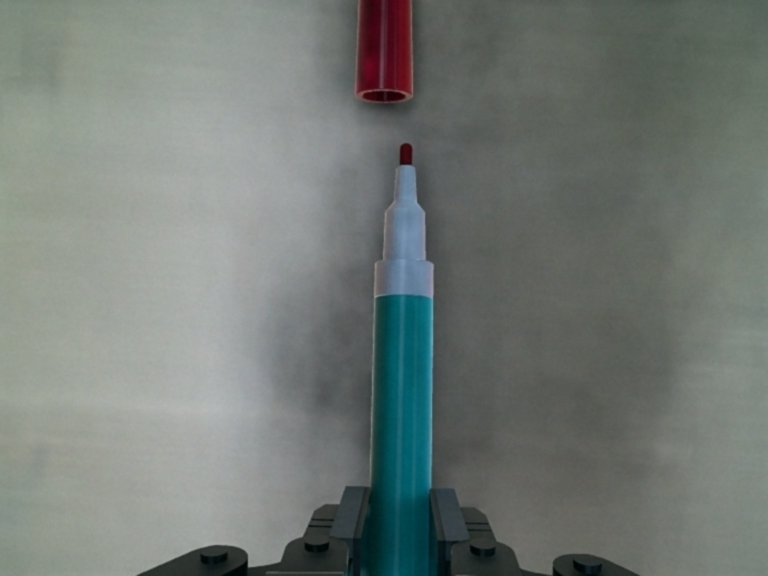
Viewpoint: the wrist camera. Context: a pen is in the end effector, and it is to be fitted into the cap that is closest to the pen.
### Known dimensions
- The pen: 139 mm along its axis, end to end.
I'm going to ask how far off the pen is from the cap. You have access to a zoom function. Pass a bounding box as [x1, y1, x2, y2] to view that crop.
[330, 50, 530, 250]
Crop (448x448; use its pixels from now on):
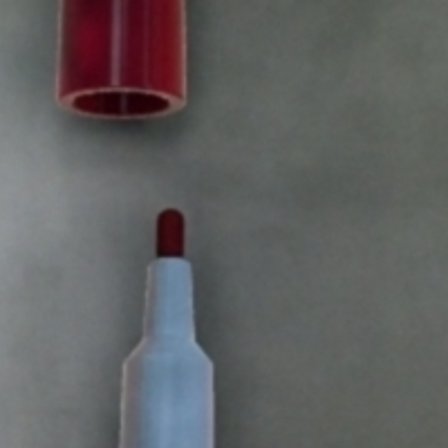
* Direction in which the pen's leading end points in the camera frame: [0.02, -0.99, 0.14]
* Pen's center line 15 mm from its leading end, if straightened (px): x=169, y=330
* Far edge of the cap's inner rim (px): x=121, y=115
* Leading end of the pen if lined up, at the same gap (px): x=119, y=217
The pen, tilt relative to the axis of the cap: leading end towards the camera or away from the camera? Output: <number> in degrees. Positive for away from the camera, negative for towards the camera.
12
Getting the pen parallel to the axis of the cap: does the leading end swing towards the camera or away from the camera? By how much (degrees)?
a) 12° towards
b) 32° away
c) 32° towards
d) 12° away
a
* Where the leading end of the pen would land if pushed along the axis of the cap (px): x=172, y=92
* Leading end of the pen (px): x=170, y=210
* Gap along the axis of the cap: 14.5 mm
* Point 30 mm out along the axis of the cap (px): x=118, y=337
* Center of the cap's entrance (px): x=121, y=103
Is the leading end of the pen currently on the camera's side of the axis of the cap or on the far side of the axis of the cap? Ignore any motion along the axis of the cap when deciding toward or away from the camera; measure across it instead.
Camera's side
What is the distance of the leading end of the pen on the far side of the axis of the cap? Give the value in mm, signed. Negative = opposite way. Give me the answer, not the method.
-6.1
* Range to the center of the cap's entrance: 18.5 cm
